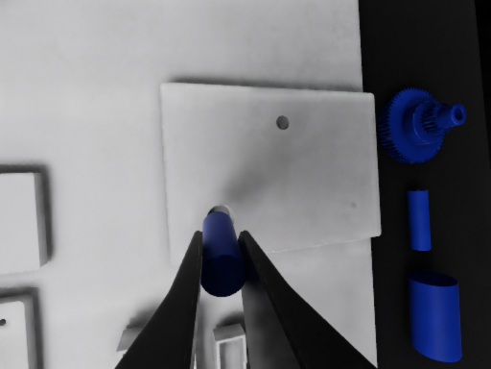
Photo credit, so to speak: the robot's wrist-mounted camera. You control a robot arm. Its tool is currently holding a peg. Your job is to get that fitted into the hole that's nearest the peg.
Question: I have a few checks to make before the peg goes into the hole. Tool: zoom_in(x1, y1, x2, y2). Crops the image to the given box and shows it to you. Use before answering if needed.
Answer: zoom_in(170, 190, 270, 290)
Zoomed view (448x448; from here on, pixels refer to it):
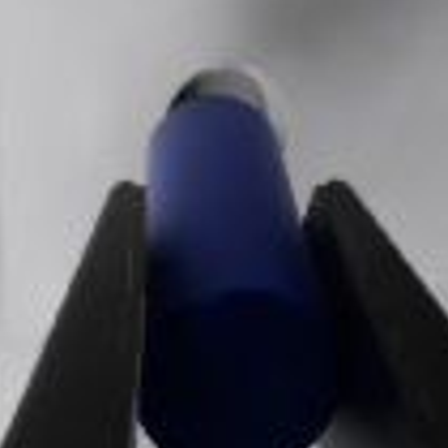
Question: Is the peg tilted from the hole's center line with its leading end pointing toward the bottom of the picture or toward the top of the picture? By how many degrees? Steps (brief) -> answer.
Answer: Leading end at (213, 158)
30 mm back along its center line: (226, 273)
If it were straight, that would be at (269, 208)
The difference has a component of 65.0 px toward the bottom of the picture
At about 10.96 px/mm, that's 65.0 / 10.96 = 5.9 mm
Its back end leans asin(5.9 / 30) = 11° that way, so its leading end points toward the top of the picture
Answer: 11° up
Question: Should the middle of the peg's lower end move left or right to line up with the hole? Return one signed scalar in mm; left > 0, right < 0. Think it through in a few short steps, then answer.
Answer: Leading end at (213, 158), hole at (227, 128)
Gap along the axis ≈ 19.7 mm
Pushed straight in, it lands at (188, 136)
Its miss has a component of 39.5 px left
Scale that way ≈ 7.31 px/mm
Offset = 39.5 / 7.31 = 5.4 mm
Answer: -5.4
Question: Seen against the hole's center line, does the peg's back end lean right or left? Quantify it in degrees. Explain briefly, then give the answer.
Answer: Leading end at (213, 158)
30 mm back along its center line: (226, 273)
If it were straight, that would be at (269, 208)
The difference has a component of 40.8 px left
At about 10.68 px/mm, that's 40.8 / 10.68 = 3.8 mm
Its back end leans asin(3.8 / 30) = 7° that way, so its leading end points right
Answer: 7° left
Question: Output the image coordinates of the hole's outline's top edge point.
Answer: (227, 65)
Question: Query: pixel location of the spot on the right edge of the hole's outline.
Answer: (289, 126)
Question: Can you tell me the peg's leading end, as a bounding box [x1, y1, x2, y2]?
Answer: [145, 93, 280, 221]
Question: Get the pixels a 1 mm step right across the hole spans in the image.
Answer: 7.2
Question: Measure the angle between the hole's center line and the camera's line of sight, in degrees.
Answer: 13
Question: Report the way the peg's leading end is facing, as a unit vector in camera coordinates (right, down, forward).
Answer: [-0.15, -0.19, 0.97]
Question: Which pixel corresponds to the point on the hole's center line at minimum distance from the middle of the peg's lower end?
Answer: (258, 149)
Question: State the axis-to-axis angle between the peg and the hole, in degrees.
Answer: 14
